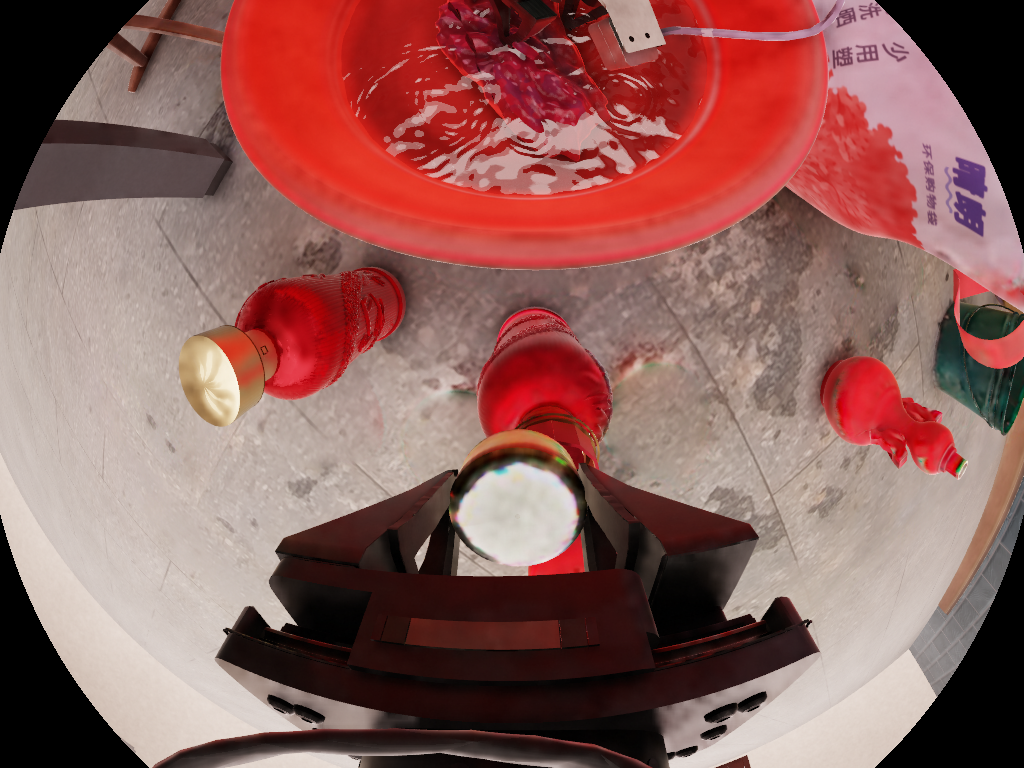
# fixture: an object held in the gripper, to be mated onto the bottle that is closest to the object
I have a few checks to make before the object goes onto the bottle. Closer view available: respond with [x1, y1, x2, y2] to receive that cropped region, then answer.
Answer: [350, 280, 660, 590]
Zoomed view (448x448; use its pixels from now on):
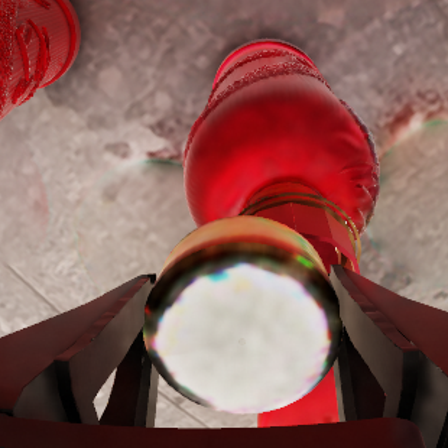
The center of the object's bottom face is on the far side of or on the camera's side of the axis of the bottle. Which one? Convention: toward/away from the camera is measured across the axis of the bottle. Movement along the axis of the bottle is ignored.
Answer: camera's side
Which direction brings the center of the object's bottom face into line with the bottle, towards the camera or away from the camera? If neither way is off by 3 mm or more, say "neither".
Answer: away
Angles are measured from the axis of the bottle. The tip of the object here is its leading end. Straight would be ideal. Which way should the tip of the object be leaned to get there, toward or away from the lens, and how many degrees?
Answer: Toward the lens, 12°
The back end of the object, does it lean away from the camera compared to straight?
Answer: No
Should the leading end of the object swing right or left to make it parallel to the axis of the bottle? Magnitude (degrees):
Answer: 1° right
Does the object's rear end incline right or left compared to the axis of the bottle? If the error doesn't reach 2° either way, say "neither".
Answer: neither
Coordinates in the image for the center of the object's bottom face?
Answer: (243, 295)
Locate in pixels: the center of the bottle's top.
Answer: (295, 291)
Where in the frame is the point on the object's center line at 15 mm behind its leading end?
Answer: (243, 321)
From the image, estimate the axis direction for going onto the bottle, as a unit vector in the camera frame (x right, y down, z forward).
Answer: [0.02, -0.36, 0.93]
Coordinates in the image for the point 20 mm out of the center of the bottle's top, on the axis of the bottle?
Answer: (300, 336)
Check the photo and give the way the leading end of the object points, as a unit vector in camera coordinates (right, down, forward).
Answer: [0.02, -0.17, 0.99]
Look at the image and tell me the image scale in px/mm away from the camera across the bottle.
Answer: 2.7
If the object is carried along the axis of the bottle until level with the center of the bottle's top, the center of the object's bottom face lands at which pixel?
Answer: (244, 273)
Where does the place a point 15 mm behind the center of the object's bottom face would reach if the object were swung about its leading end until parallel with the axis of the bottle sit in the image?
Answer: (243, 332)
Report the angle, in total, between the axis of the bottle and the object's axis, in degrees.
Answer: 12
